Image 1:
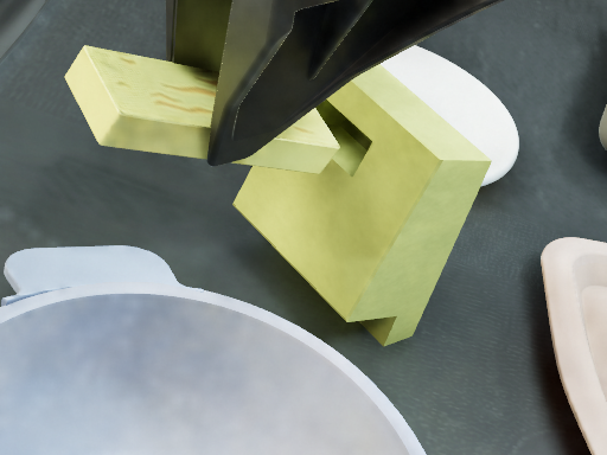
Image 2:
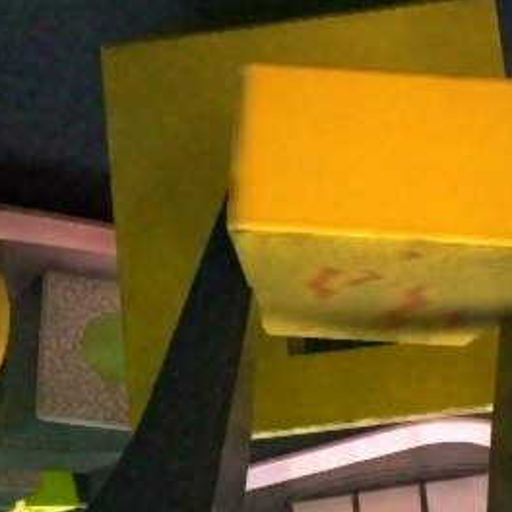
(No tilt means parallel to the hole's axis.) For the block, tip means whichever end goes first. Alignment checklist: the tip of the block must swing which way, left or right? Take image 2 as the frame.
right
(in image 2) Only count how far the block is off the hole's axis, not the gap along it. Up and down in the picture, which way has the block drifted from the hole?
Down
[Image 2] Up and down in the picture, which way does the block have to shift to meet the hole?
Up
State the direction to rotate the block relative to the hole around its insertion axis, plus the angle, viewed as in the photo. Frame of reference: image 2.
counterclockwise, 10°
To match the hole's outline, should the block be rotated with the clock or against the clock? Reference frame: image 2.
against
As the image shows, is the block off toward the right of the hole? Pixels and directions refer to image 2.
No
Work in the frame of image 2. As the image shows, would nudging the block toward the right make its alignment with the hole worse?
No
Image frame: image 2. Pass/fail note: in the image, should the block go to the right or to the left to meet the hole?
To the right
